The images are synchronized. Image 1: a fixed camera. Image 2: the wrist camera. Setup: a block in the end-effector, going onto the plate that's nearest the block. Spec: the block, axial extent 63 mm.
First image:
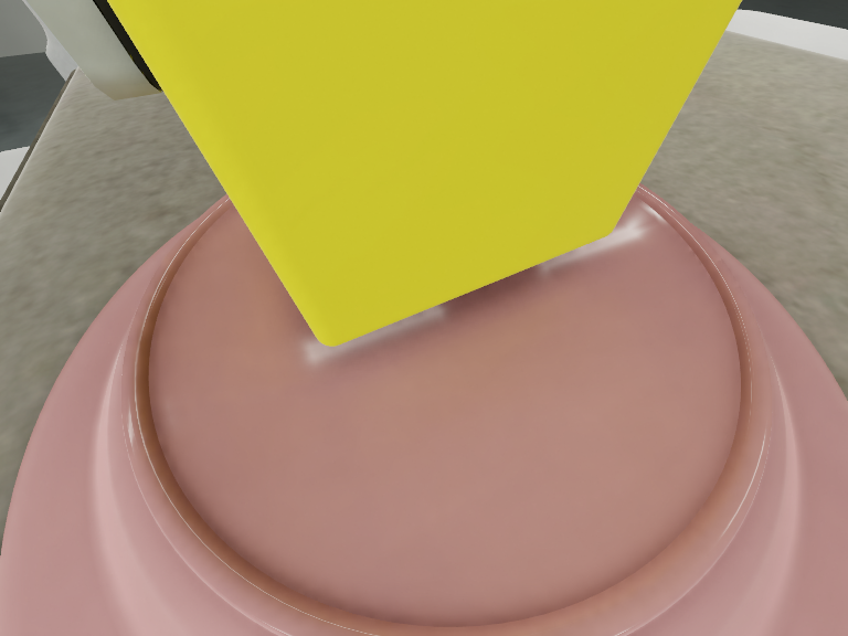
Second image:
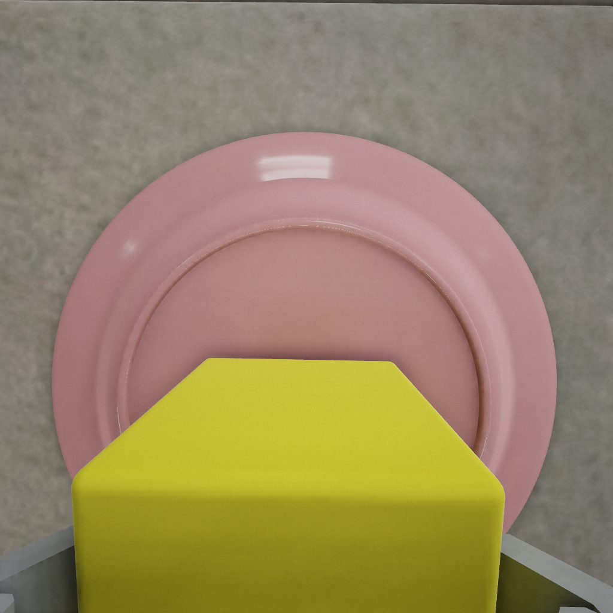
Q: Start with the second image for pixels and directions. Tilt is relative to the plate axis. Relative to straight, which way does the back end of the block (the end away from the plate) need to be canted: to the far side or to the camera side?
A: Camera side
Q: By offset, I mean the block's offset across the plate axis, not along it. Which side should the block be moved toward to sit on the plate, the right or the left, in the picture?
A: right
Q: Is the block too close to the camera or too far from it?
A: Too far
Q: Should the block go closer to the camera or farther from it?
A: Closer
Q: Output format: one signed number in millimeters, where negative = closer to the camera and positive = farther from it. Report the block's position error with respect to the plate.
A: 13.0
